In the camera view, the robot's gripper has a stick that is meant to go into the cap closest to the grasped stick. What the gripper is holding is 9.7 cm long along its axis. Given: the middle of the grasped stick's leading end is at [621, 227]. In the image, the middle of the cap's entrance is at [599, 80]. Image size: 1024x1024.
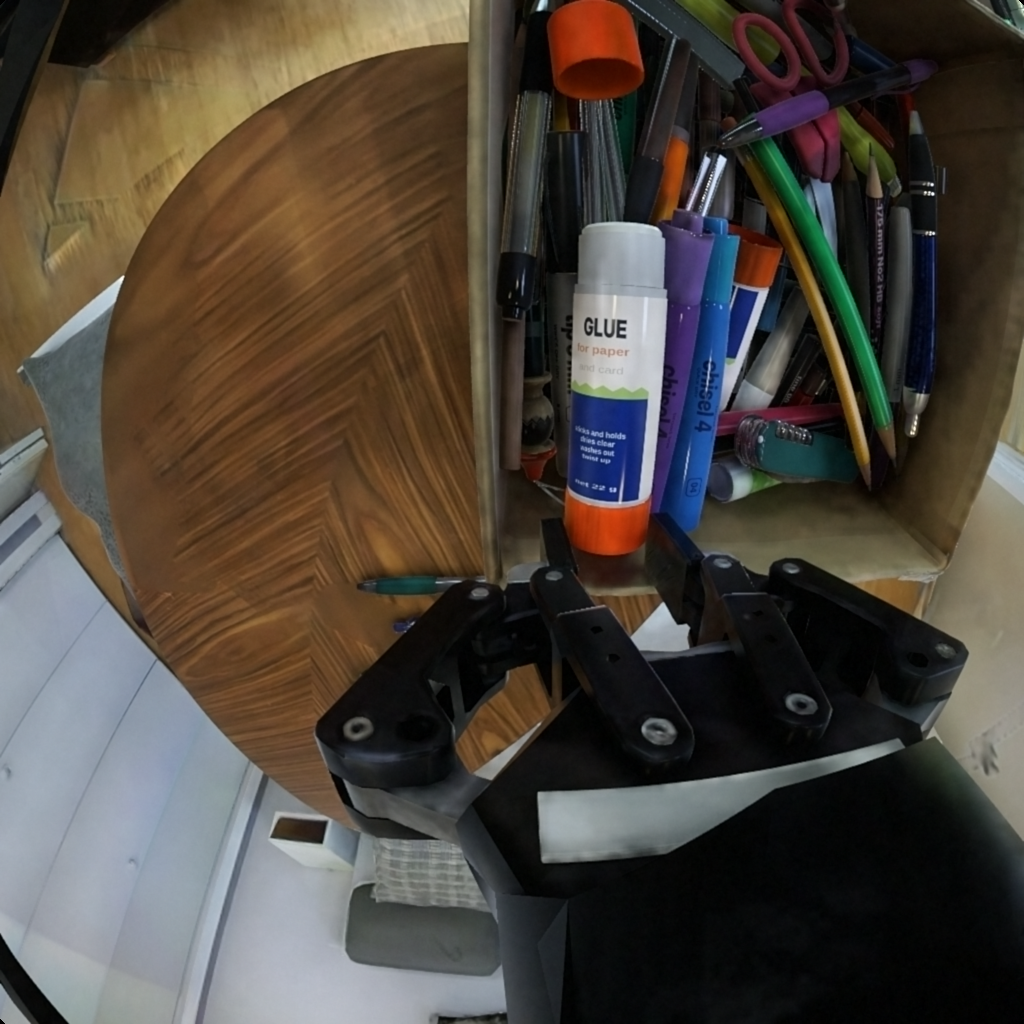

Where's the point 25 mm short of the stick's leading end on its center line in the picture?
[621, 312]
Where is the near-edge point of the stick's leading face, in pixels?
[620, 220]
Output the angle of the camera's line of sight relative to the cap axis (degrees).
56
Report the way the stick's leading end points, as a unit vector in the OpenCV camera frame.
[-0.01, -0.92, -0.40]
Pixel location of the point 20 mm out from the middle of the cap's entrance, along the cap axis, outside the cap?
[608, 131]
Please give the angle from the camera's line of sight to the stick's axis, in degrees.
81
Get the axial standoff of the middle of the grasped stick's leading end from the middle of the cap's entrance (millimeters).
52
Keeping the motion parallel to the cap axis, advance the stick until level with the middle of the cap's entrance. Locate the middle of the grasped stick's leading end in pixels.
[599, 79]
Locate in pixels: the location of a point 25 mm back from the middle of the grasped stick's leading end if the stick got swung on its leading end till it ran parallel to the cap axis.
[630, 312]
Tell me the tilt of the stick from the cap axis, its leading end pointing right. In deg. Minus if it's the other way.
6
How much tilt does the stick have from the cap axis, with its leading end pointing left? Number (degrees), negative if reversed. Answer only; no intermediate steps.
-6
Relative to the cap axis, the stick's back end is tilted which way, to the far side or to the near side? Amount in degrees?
7° to the far side
